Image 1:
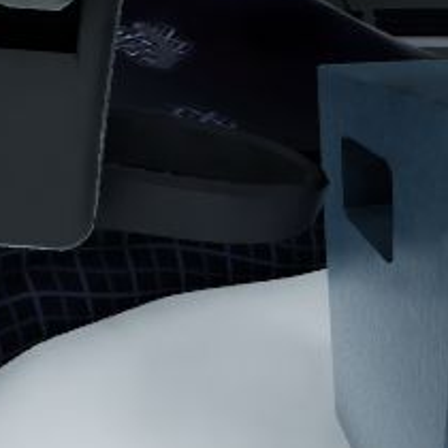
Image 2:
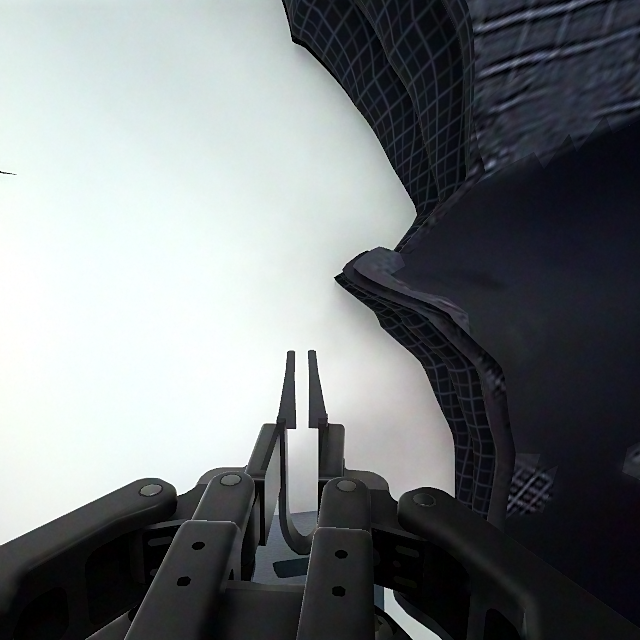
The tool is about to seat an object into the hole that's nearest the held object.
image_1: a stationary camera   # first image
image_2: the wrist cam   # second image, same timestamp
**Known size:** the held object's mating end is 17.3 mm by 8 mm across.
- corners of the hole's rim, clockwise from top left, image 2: (270, 562), (328, 554), (339, 570), (277, 579)

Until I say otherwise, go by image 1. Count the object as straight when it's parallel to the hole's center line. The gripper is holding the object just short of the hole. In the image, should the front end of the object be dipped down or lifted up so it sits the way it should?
up

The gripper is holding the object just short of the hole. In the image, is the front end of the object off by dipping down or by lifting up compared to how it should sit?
down
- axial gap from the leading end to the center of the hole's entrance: 6.3 mm

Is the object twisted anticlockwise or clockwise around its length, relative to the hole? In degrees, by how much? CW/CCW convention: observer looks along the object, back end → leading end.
19.9° clockwise
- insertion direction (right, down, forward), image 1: [0.96, -0.15, 0.24]
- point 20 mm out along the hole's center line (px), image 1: (215, 212)
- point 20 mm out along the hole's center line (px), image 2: (304, 510)
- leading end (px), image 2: (303, 548)

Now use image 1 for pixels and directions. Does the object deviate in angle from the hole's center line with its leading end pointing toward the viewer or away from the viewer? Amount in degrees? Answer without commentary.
10.5° away
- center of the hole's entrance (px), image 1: (364, 193)
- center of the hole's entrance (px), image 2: (304, 566)
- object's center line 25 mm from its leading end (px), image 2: (303, 490)
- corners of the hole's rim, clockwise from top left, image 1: (340, 131), (392, 164), (393, 270), (343, 214)
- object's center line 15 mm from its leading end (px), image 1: (208, 178)
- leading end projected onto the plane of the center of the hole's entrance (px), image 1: (364, 192)

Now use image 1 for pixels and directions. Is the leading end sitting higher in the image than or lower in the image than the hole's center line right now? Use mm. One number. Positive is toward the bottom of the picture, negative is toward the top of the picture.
-0.2
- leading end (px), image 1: (319, 197)

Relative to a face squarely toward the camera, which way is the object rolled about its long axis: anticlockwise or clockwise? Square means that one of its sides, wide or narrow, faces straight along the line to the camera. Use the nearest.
clockwise
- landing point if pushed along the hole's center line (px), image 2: (303, 566)
